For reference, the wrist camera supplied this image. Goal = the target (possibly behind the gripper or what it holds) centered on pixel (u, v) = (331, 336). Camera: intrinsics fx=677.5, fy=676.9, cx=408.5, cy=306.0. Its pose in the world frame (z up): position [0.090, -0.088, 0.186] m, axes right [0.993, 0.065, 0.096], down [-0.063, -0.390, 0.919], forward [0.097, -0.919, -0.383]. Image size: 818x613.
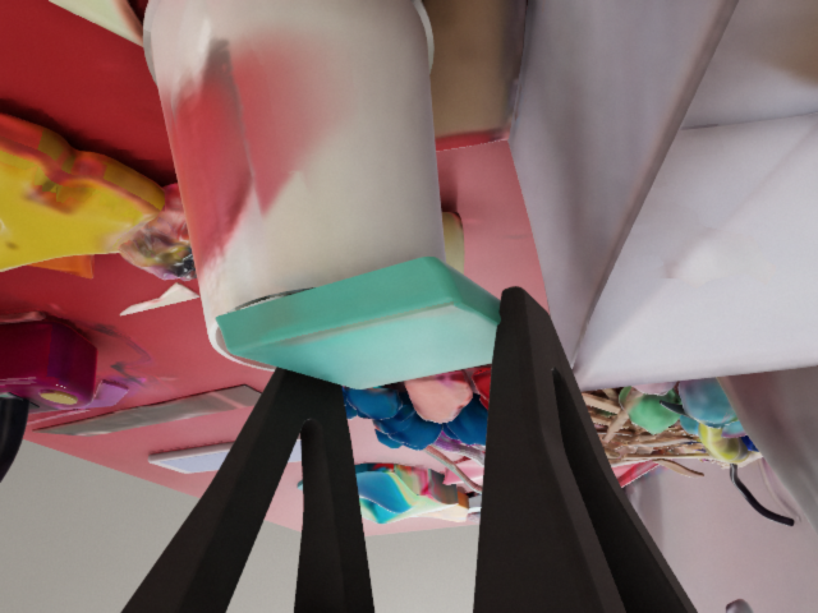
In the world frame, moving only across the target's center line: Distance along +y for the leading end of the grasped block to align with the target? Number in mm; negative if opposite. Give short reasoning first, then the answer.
Move right ≈ -9.5 mm, along [1.00, 0.01, 0.00]
Move farther from the camera ≈ 20.1 mm, along [0.01, -1.00, 0.00]
y: -9.5 × 0.01 + 20.1 × -1.0 = -20.2 mm
Final answer: -20.2
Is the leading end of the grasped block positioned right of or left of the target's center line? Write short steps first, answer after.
Leading end at (376, 314), target at (331, 336)
Gap along the axis ≈ 3.7 mm
Pushed straight in, it lands at (375, 297)
Its miss has a component of 45.7 px right
Scale that way ≈ 4.83 px/mm
Offset = 45.7 / 4.83 = 9.5 mm
Final answer: Right
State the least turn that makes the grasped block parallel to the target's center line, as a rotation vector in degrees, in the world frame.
[-1, 2, 0]
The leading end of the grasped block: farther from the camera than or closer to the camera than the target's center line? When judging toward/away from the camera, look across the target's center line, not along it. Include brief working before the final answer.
Leading end at (376, 314), target at (331, 336)
Gap along the axis ≈ 3.7 mm
Pushed straight in, it lands at (375, 297)
Its miss has a component of 36.1 px closer to the camera
Scale that way ≈ 1.8 px/mm
Offset = 36.1 / 1.8 = 20.1 mm
Final answer: Closer
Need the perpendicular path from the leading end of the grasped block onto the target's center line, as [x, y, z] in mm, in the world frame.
[-9.2, -20.2, 0.0]
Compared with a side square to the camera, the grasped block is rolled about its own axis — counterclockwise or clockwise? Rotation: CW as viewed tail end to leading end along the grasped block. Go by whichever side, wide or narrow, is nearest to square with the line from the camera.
Counterclockwise
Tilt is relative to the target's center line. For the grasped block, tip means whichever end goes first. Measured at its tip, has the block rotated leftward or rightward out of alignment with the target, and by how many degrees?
Rightward, 2°
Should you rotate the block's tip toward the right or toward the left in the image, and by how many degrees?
Toward the left, 2°
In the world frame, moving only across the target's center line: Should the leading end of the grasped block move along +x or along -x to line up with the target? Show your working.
Move right ≈ -9.5 mm, along [1.00, 0.01, 0.00]
Move farther from the camera ≈ 20.1 mm, along [0.01, -1.00, 0.00]
x: -9.5 × 1.0 + 20.1 × 0.01 = -9.3 mm
Final answer: -x
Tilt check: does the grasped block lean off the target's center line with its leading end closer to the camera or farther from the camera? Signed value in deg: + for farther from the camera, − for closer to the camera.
-1
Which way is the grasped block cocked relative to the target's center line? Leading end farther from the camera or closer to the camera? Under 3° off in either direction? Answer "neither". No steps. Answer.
neither
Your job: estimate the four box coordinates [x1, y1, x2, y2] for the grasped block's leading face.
[211, 242, 529, 362]
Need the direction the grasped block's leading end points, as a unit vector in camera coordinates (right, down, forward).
[-0.06, -0.93, 0.37]
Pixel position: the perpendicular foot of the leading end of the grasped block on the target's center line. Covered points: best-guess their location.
(332, 352)
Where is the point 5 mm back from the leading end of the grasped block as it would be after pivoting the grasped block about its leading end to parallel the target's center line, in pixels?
(378, 339)
